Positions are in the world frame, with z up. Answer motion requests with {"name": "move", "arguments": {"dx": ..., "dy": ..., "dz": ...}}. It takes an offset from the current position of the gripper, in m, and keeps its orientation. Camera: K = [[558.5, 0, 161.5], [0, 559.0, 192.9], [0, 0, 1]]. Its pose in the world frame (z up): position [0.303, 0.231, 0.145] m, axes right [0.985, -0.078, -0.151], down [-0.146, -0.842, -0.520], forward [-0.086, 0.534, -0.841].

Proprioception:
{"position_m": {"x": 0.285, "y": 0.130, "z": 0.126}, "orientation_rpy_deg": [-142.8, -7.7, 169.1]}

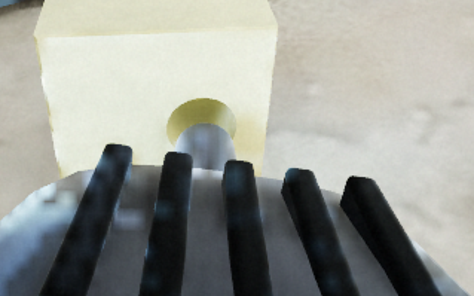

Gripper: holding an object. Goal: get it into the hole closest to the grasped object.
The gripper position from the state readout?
{"x": 0.285, "y": 0.130, "z": 0.126}
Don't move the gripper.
{"name": "move", "arguments": {"dx": 0.000, "dy": 0.000, "dz": 0.000}}
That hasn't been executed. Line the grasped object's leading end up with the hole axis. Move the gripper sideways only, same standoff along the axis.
{"name": "move", "arguments": {"dx": 0.000, "dy": 0.000, "dz": -0.002}}
